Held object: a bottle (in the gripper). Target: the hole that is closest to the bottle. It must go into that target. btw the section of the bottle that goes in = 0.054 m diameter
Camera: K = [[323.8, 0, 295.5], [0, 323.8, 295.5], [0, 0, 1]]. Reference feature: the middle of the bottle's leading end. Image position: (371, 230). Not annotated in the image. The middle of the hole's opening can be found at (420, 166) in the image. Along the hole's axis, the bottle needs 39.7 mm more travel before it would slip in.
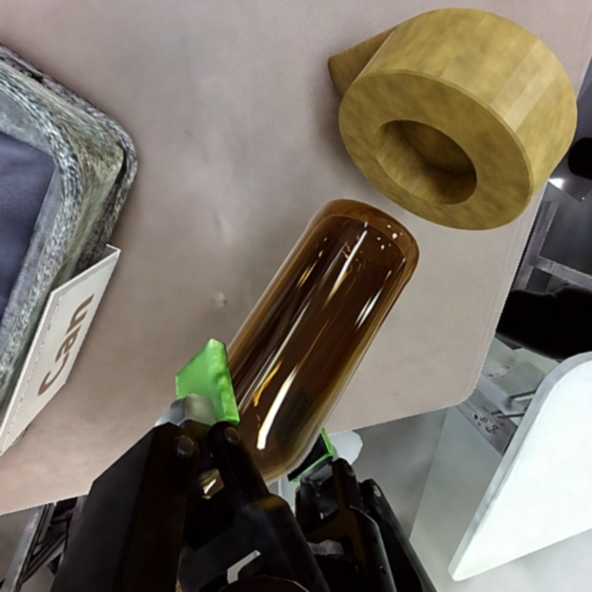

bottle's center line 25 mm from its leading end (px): (344, 273)
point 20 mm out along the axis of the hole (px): (396, 198)
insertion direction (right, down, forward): [0.60, -0.80, 0.04]
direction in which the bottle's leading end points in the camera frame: [0.54, -0.83, 0.13]
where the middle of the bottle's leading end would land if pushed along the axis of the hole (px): (420, 165)

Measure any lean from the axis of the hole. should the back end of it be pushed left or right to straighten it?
left

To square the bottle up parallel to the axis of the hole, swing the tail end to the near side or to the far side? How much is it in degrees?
far side, 5 degrees

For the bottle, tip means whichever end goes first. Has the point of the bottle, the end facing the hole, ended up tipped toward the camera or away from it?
Away from it
